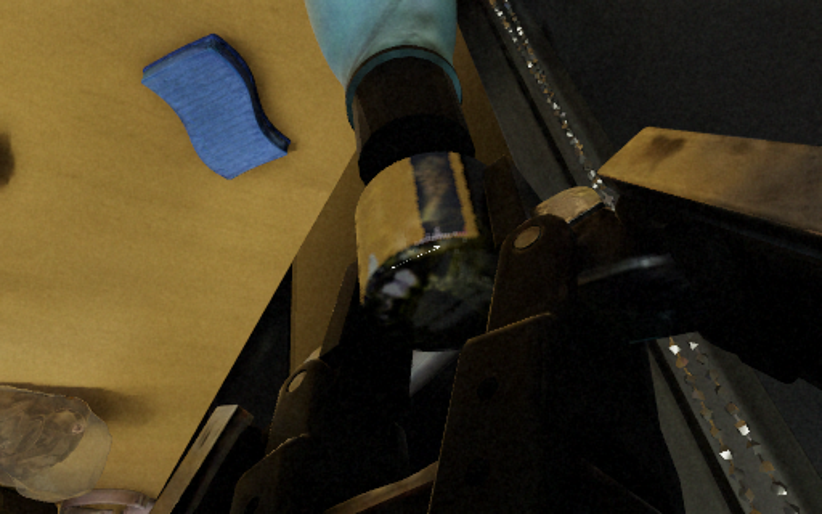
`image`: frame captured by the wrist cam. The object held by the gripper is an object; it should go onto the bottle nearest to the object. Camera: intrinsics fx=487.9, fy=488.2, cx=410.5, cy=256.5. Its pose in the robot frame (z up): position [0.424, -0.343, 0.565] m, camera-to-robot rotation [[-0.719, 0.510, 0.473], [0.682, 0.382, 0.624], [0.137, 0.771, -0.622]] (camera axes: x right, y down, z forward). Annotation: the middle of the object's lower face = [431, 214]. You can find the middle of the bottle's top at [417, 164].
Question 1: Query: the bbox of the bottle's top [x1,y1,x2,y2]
[357, 113, 475, 206]

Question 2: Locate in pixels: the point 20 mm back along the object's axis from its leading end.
[443, 272]

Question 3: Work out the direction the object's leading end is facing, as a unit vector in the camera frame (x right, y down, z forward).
[-0.12, -0.73, 0.67]

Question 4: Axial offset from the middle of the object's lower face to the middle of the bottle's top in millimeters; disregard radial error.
20.9 mm

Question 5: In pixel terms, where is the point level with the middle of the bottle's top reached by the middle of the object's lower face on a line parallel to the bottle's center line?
[419, 161]

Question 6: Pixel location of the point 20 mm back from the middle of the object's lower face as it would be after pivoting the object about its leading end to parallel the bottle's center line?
[445, 276]

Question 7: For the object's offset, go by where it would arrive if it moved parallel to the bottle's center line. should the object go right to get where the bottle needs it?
no

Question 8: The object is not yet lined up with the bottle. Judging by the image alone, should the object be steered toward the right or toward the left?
Toward the left

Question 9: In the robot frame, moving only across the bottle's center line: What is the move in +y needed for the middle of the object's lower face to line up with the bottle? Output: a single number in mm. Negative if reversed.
0.2

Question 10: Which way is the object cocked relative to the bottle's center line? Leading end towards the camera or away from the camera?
away

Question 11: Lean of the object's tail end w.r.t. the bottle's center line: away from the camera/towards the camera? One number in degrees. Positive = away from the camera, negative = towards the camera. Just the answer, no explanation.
-4

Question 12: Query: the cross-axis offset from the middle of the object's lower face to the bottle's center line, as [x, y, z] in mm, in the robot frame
[1.0, 0.2, 0.0]

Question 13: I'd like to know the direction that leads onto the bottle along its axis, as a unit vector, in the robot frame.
[0.00, 0.00, -1.00]
